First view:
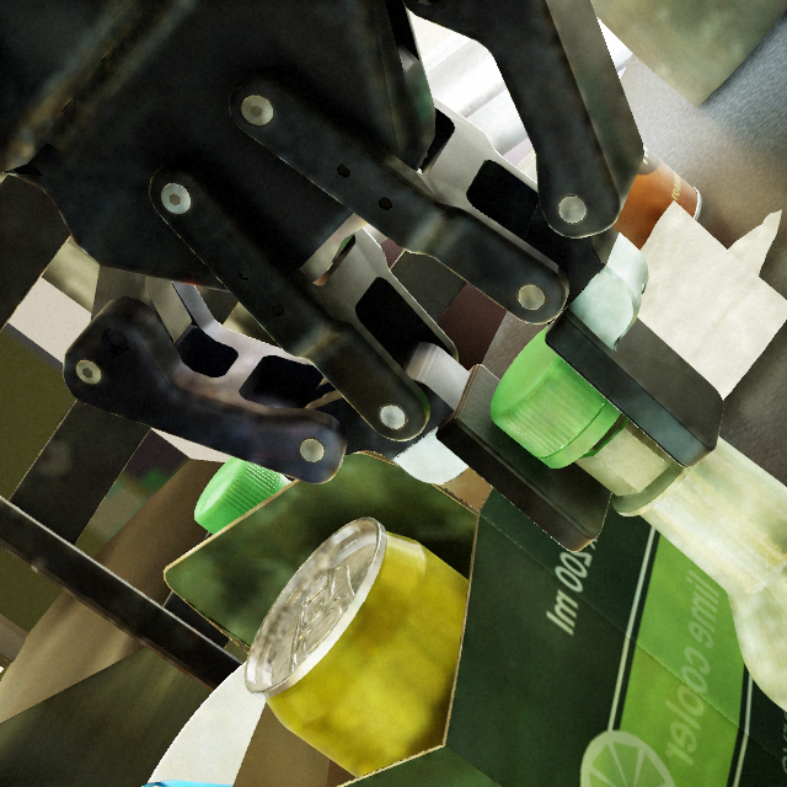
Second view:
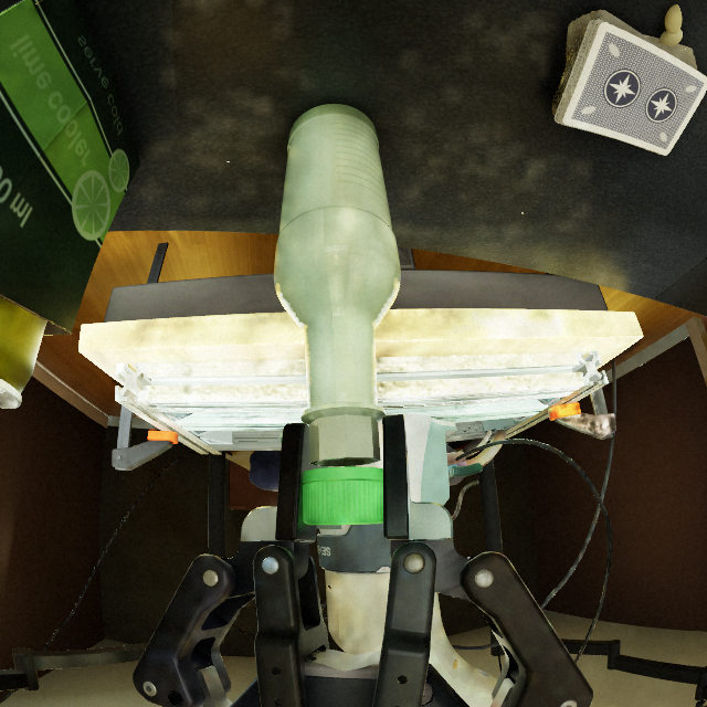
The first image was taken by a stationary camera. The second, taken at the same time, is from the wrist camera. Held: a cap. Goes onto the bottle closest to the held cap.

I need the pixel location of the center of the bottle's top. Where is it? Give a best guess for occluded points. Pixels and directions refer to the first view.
[606, 416]

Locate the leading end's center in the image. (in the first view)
[592, 414]

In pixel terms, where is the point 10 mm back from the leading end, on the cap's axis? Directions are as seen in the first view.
[553, 383]

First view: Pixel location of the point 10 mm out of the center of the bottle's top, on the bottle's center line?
[568, 386]

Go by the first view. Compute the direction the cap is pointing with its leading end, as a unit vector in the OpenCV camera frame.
[0.76, 0.60, 0.23]

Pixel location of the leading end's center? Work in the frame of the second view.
[346, 473]

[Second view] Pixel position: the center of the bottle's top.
[345, 462]

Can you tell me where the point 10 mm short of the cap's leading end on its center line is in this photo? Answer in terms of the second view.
[346, 505]

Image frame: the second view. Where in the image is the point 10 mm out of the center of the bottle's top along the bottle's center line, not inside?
[347, 495]

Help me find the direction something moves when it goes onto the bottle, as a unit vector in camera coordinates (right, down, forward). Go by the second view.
[-0.05, -0.91, 0.42]

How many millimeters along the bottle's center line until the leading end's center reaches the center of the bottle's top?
3.1 mm

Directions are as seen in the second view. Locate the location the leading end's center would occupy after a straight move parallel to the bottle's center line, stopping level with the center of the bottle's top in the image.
[345, 463]

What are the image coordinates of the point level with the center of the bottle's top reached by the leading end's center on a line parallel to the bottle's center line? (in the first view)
[604, 424]

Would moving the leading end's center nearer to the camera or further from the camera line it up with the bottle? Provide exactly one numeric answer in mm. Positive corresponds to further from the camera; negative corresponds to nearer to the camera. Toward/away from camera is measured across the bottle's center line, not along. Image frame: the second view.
-2.0

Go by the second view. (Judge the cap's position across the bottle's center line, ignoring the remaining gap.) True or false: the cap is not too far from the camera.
False

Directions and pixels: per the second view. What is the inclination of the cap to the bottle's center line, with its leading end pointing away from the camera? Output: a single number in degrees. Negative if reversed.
2

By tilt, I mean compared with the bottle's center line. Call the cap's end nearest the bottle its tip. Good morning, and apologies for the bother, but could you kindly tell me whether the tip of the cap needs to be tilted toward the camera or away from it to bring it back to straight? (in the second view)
Toward

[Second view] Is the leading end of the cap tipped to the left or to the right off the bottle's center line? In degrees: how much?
2° right

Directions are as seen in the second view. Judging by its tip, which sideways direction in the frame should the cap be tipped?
Left

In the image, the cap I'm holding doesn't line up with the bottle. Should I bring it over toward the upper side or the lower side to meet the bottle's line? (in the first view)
upper

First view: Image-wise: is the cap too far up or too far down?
Too far down
